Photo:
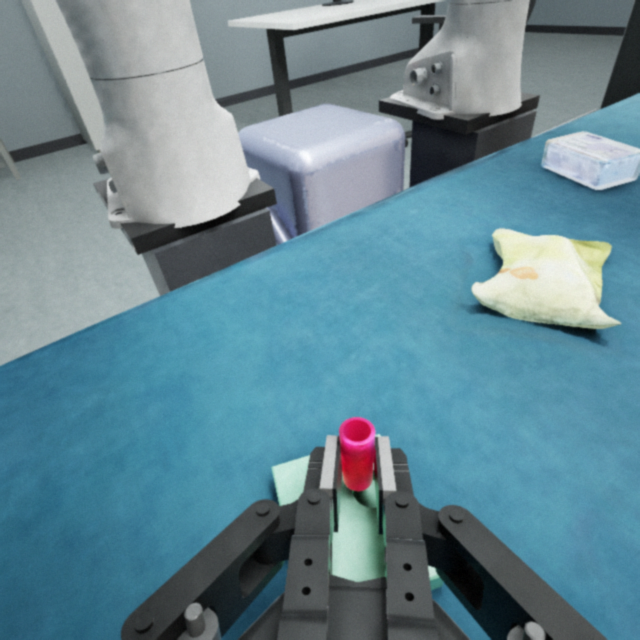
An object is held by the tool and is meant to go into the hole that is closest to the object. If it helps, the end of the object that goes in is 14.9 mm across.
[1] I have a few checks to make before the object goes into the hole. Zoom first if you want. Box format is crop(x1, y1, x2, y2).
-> crop(290, 410, 420, 540)
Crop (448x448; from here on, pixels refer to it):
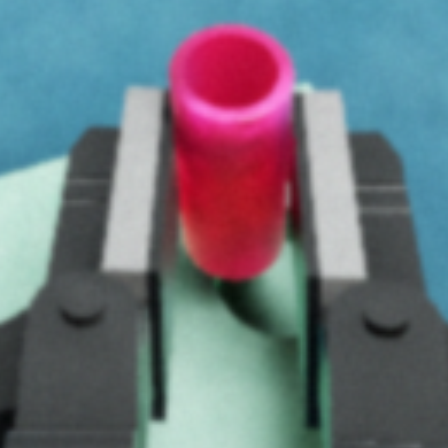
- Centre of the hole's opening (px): [281, 268]
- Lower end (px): [233, 237]
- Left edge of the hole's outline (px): [213, 269]
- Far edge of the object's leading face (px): [232, 193]
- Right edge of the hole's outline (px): [349, 268]
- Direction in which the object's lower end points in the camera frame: [0.06, 0.82, 0.57]
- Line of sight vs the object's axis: 34°
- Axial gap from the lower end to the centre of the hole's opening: 4.4 mm
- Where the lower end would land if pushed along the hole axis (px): [234, 252]
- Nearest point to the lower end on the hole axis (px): [280, 253]
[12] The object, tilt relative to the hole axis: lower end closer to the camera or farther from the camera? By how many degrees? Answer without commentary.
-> 6° closer
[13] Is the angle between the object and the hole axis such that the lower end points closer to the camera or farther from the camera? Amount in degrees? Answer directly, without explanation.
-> 6° closer
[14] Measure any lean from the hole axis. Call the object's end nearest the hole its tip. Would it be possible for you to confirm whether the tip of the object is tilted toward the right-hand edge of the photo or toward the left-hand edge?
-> It is tilted toward the left-hand edge.
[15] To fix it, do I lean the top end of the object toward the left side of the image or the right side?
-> Left side
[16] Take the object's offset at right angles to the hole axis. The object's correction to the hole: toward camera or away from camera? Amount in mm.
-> Toward camera, 2.5 mm.
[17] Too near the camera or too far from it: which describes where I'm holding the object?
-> Too far from it.
